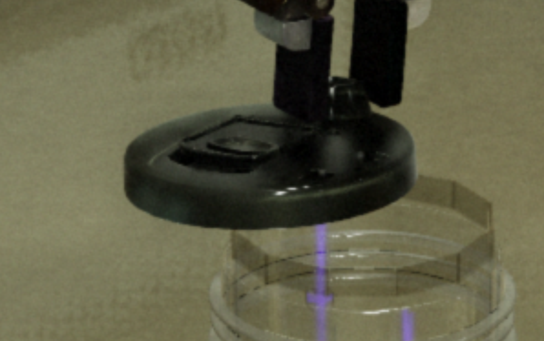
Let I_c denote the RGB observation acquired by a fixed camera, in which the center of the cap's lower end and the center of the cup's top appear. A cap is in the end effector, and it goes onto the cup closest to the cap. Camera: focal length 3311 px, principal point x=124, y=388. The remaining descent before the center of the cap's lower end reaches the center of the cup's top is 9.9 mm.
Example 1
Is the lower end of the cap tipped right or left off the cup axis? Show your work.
Lower end at x=270, y=182
20 mm back along its center line: x=267, y=124
If it were straight, that would be at x=269, y=126
The difference has a component of 2.1 px left
At about 3.03 px/mm, that's 2.1 / 3.03 = 0.7 mm
Its top leans asin(0.7 / 20) = 2° that way, so its lower end points right
So: right
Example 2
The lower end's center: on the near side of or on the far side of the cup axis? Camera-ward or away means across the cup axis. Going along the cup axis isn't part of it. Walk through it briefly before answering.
Lower end at x=270, y=182, cup at x=362, y=216
Gap along the axis ≈ 9.9 mm
Pushed straight on, it lands at x=270, y=209
Its miss has a component of 7.9 px to the far side
Scale that way ≈ 1.15 px/mm
Offset = 7.9 / 1.15 = 6.9 mm
So: far side
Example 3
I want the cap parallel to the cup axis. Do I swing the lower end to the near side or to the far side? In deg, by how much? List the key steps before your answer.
Lower end at x=270, y=182
20 mm back along its center line: x=267, y=124
If it were straight, that would be at x=269, y=126
The difference has a component of 1.3 px to the far side
At about 1.09 px/mm, that's 1.3 / 1.09 = 1.2 mm
Its top leans asin(1.2 / 20) = 3° that way, so its lower end points to the near side
So: 3 deg to the far side
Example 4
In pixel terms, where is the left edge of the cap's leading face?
x=124, y=188
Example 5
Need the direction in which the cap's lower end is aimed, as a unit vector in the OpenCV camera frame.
[0.06, 0.93, 0.37]
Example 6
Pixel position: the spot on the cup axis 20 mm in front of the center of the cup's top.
x=362, y=160
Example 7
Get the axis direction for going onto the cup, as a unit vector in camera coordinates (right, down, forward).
[0.03, 0.90, 0.43]
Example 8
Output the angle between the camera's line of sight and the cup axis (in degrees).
67
